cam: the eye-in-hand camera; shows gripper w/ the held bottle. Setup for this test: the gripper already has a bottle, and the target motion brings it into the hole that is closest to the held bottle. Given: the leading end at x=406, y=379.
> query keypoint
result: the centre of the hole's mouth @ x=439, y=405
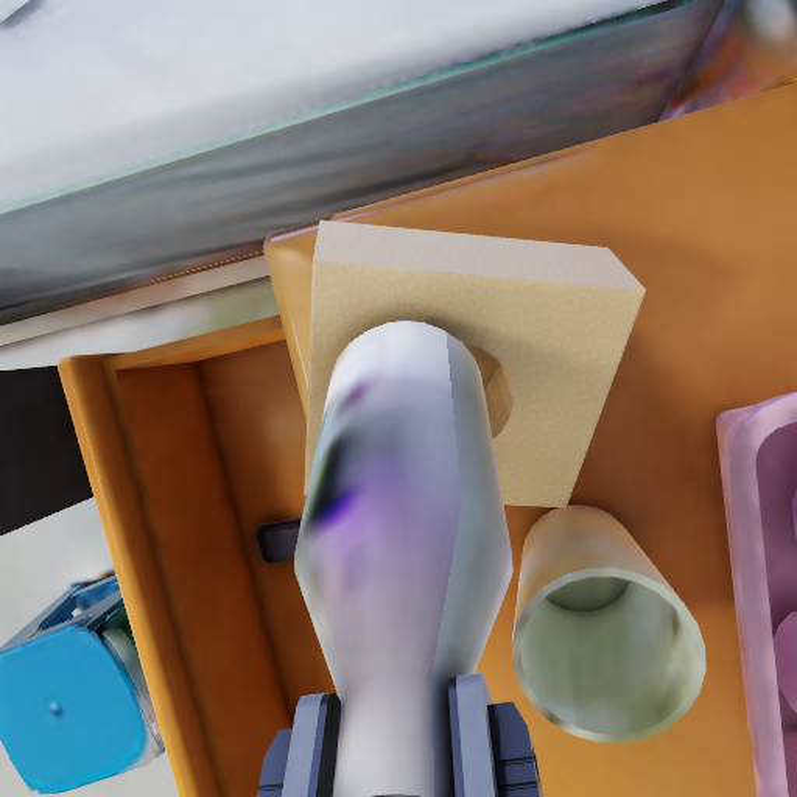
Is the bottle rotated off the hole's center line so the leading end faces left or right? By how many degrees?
Right, 4°

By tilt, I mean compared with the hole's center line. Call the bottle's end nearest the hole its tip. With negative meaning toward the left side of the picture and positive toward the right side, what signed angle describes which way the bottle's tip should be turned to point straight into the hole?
-4°

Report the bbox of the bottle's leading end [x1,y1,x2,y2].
[339, 319, 474, 433]

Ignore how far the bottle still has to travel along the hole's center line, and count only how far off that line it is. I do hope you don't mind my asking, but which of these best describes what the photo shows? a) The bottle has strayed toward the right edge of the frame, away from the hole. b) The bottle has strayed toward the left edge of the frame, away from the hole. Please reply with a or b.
b

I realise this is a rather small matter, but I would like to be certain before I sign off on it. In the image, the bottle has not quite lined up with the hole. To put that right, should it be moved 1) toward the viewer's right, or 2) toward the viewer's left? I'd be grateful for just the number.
1

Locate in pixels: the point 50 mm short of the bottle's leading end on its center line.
x=405, y=464

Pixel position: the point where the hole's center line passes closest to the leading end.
x=441, y=412

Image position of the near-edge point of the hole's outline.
x=431, y=340

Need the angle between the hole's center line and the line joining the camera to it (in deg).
36°

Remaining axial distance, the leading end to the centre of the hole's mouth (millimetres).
5.2 mm

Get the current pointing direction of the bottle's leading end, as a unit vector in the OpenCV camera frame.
[0.02, -0.57, 0.82]

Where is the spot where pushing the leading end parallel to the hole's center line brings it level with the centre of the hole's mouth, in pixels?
x=405, y=372

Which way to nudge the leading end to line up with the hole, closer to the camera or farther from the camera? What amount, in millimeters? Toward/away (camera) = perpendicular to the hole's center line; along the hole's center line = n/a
Farther, 17.9 mm

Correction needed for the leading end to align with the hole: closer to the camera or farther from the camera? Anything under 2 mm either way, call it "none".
Farther
